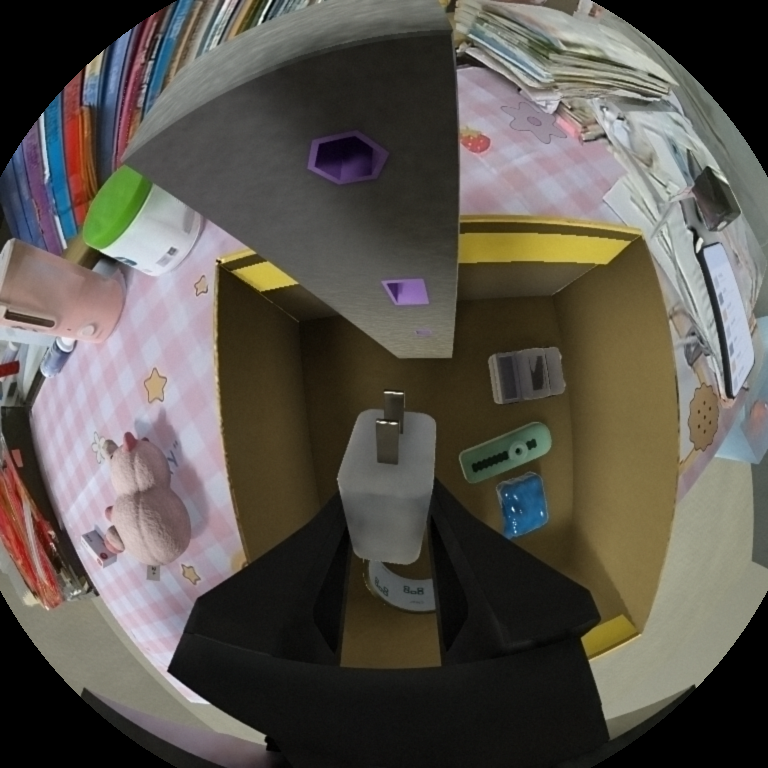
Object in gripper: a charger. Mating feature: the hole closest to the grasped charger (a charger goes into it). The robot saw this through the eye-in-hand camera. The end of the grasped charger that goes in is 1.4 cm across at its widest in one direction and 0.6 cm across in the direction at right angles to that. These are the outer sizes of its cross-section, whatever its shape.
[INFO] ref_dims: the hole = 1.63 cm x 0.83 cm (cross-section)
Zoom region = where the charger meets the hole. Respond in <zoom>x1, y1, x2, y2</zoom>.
<zoom>190, 200, 600, 610</zoom>
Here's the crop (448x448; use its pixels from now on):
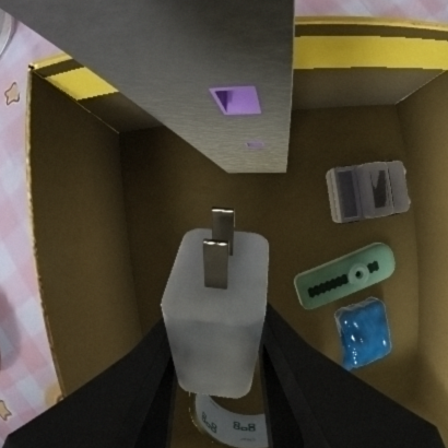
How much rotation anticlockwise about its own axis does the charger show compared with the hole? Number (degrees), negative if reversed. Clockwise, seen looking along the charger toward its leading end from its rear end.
-3.0
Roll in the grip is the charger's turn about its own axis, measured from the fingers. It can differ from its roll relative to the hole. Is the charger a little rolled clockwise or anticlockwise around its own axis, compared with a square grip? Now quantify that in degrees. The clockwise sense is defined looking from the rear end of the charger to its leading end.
8.6 degrees anticlockwise
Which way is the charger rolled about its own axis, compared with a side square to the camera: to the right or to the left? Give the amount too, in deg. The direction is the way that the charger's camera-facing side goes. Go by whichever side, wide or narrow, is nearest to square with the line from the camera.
8.0 degrees left
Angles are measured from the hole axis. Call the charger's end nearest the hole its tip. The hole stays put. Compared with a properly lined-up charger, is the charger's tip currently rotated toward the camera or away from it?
The tip is rotated 36.8° toward the camera.
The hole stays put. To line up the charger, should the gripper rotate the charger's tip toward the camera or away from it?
Rotate the tip 36.8° away from the camera.
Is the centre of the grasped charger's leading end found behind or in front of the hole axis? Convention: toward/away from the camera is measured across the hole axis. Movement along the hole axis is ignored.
Behind
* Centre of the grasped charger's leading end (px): (219, 223)
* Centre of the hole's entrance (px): (237, 102)
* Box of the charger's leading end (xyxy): [202, 206, 235, 244]
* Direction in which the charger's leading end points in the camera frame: [-0.01, -0.82, -0.57]
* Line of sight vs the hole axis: 70.5 degrees
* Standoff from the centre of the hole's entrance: 29 mm
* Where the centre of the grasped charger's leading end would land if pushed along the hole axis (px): (220, 105)
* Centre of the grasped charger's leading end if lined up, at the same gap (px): (237, 224)
